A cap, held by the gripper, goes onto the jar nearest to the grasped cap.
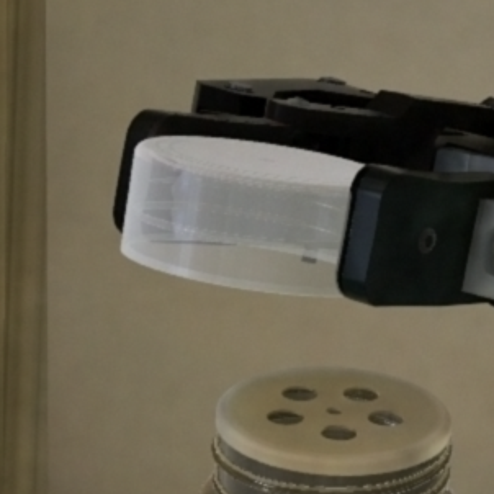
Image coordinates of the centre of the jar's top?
[333, 410]
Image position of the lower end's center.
[251, 267]
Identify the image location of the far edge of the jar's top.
[334, 362]
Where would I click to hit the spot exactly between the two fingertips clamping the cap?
[240, 199]
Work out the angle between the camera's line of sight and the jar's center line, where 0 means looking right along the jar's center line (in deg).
65.8
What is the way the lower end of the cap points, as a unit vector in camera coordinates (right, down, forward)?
[-0.15, 0.97, 0.20]
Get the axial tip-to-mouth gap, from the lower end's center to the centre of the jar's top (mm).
22
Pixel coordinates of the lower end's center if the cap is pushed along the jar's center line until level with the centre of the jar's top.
[246, 389]
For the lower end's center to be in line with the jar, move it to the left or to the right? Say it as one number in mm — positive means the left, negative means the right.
-15
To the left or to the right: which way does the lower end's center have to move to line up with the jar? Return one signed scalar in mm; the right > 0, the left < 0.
15
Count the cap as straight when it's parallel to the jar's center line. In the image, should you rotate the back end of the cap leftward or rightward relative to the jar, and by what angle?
Leftward, 5.8°
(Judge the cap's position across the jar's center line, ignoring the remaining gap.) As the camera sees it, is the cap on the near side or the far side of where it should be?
the far side
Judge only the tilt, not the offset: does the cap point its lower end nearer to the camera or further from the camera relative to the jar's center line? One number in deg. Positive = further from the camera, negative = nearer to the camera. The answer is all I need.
-12.6
